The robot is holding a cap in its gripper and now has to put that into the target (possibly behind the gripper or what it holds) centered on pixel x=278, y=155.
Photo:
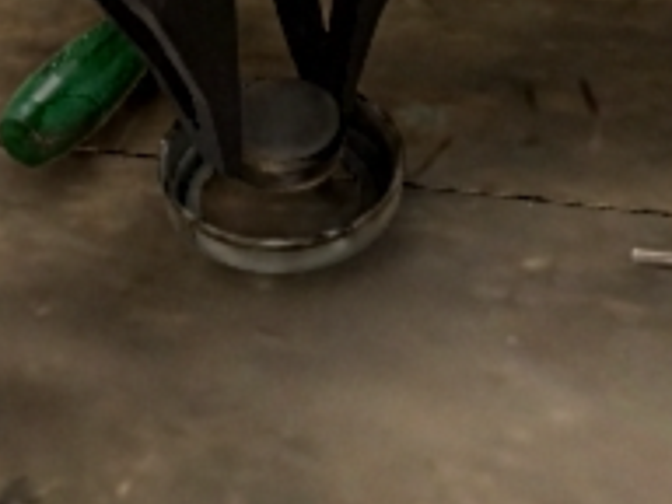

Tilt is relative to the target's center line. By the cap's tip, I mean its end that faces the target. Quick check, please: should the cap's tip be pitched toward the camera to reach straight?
Yes

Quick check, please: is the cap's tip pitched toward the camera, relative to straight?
No

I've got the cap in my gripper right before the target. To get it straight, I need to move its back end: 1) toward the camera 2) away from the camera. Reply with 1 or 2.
2
